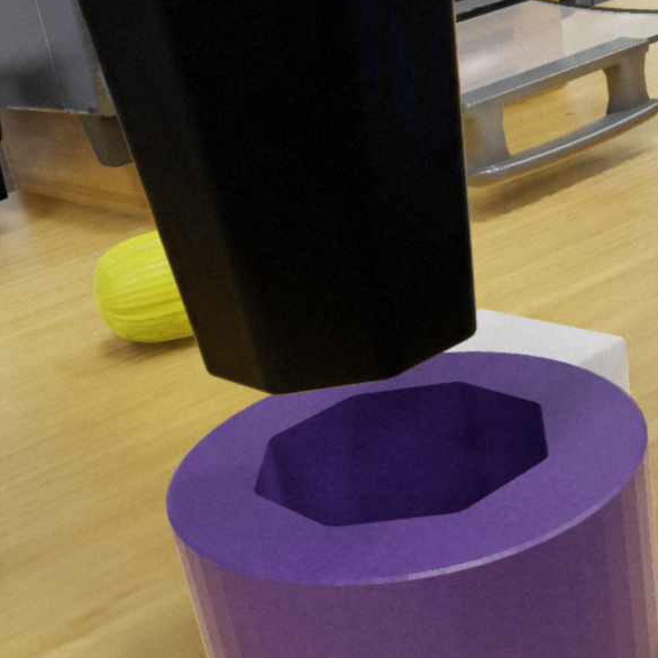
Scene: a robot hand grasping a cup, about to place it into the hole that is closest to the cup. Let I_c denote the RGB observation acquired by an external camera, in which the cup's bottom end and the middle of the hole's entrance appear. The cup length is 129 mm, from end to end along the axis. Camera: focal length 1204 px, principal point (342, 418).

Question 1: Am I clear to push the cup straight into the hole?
No. Move the cup 6.9 mm right and 13.7 mm away from the camera. Then push it straight in.
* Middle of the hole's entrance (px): (400, 447)
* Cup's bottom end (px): (344, 336)
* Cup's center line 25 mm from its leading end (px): (318, 209)
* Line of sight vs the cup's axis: 70 degrees
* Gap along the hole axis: 31.8 mm
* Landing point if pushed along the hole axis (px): (373, 483)
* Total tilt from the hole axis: 1 degree
